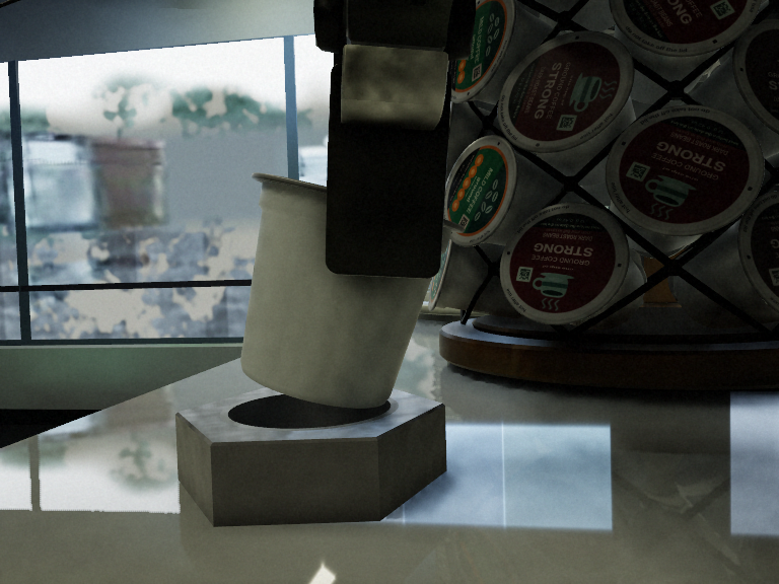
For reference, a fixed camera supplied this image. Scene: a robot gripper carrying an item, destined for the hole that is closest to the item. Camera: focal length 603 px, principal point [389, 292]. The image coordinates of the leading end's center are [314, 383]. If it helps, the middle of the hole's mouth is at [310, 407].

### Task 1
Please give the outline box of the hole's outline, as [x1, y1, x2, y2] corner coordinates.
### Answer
[228, 391, 390, 428]
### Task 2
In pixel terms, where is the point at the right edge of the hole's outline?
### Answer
[390, 402]
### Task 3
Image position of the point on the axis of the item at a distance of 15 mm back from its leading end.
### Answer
[329, 323]
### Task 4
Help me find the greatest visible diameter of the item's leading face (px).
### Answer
151 px
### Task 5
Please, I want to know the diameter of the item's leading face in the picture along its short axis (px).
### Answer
38 px
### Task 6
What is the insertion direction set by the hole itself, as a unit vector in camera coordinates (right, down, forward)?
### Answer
[0.03, 1.00, 0.04]
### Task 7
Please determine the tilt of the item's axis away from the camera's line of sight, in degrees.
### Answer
76 degrees
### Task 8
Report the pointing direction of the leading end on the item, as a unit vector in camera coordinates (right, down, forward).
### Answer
[-0.25, 0.97, 0.08]
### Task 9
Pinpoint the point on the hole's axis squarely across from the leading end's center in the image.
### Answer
[309, 380]
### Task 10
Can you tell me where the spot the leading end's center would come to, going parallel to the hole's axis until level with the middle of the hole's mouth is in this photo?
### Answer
[315, 410]
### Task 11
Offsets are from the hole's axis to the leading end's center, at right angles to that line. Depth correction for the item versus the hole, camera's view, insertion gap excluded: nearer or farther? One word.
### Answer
farther
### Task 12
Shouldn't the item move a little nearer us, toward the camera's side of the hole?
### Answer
No
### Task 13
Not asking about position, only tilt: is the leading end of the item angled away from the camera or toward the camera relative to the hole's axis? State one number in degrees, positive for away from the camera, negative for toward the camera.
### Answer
+5
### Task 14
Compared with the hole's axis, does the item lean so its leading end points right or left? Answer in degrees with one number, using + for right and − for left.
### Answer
-15
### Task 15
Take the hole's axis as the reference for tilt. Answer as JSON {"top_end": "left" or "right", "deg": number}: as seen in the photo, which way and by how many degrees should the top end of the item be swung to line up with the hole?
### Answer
{"top_end": "left", "deg": 15}
